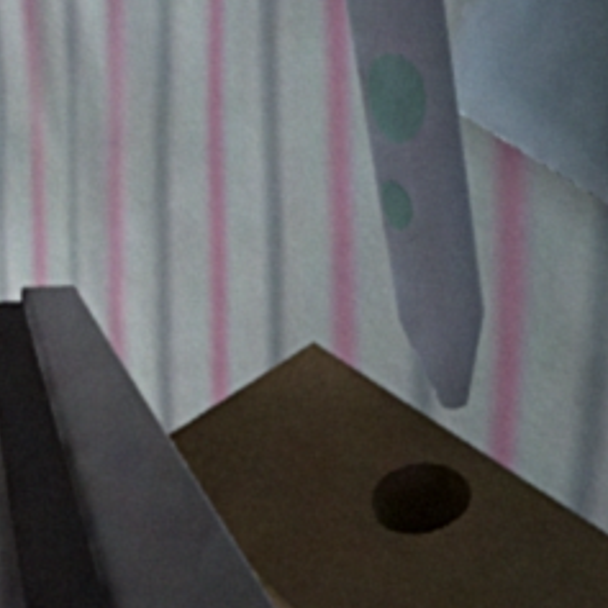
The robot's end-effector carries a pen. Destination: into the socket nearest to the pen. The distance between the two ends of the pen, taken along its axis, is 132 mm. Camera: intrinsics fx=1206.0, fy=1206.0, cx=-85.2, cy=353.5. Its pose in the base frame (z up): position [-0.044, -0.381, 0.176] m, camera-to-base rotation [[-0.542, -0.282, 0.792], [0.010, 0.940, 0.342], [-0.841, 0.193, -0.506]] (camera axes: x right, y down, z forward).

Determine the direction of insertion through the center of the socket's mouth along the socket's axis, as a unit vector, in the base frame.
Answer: [0.00, 0.89, -0.46]
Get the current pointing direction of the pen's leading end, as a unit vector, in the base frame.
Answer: [-0.06, 0.94, -0.33]
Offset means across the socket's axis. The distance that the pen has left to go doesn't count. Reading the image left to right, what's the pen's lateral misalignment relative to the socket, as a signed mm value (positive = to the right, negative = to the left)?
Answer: +6 mm
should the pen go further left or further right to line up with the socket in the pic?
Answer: further left
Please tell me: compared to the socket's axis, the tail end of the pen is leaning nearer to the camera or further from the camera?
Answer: further
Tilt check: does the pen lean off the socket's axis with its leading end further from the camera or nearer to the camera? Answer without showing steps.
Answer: nearer
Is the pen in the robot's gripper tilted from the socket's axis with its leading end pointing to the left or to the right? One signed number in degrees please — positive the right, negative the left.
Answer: -3
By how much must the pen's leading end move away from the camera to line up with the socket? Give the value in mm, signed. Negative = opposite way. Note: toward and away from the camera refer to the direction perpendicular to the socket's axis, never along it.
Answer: -7
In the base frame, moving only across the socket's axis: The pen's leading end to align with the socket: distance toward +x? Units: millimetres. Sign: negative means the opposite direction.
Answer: 0
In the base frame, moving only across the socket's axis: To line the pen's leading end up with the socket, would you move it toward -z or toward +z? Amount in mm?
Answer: 8 mm +z
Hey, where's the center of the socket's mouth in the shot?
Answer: (419, 498)
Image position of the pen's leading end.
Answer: (454, 402)
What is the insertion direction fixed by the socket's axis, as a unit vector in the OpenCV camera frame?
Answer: [0.40, 0.74, 0.54]
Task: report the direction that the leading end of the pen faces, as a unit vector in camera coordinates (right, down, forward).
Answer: [0.32, 0.84, 0.44]
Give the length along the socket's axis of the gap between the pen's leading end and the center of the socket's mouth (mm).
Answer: 8
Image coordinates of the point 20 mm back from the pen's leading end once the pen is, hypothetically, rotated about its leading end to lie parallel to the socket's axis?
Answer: (424, 269)
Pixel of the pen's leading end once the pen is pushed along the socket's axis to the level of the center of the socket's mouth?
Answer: (464, 447)
